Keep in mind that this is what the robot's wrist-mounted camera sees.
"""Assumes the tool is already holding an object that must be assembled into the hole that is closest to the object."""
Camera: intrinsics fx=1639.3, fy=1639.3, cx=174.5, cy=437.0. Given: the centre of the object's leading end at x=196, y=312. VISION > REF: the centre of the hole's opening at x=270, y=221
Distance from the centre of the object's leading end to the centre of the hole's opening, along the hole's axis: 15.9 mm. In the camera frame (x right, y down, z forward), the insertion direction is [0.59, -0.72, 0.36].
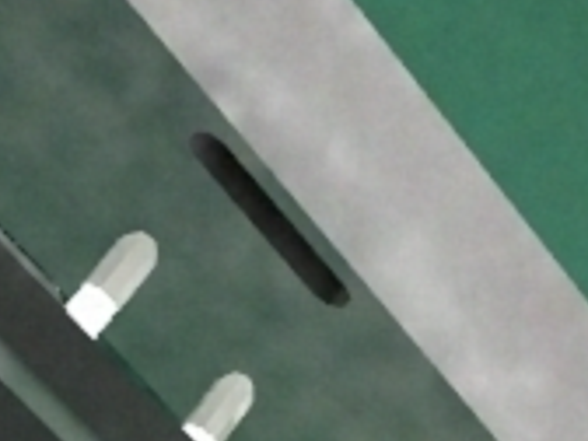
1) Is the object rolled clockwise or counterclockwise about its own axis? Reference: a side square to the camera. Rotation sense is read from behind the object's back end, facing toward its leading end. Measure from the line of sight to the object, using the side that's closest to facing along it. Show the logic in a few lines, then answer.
Across its leading end, its midline runs from x=136, y=226 to x=251, y=392
Square to the camera, that would run from x=105, y=241 to x=286, y=383
So it's rolled about 34° clockwise
Answer: Clockwise
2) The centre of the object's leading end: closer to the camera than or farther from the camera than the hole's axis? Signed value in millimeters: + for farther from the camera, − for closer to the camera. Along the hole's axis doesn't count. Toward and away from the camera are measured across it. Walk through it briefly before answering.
Leading end at x=196, y=312, hole at x=270, y=221
Gap along the axis ≈ 15.9 mm
Pushed straight in, it lands at x=295, y=195
Its miss has a component of 35.9 px closer to the camera
Scale that way ≈ 5.19 px/mm
Offset = 35.9 / 5.19 = 6.9 mm
Answer: -6.9
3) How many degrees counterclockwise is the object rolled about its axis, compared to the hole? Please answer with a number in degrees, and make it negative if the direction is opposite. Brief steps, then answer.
Across its leading end, its midline runs from x=136, y=226 to x=251, y=392
Matched to the hole, that would run from x=119, y=229 to x=269, y=392
So it's rolled about 15° clockwise
Answer: -15
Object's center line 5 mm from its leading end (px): x=165, y=352
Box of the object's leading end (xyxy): [121, 226, 266, 394]
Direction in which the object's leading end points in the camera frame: [0.55, -0.73, 0.40]
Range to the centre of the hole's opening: 16.2 cm
